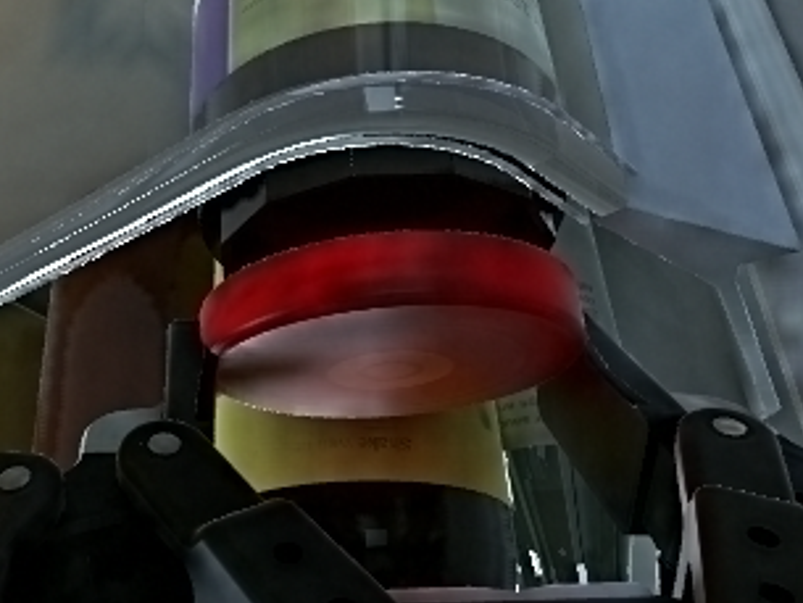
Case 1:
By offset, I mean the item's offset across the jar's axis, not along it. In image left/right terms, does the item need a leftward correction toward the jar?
No

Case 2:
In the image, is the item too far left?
Yes

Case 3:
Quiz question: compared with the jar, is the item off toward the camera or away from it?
Away from it

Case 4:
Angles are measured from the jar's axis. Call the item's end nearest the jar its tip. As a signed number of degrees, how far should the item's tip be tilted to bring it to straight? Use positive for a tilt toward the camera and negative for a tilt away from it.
-3°

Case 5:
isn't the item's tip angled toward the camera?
yes
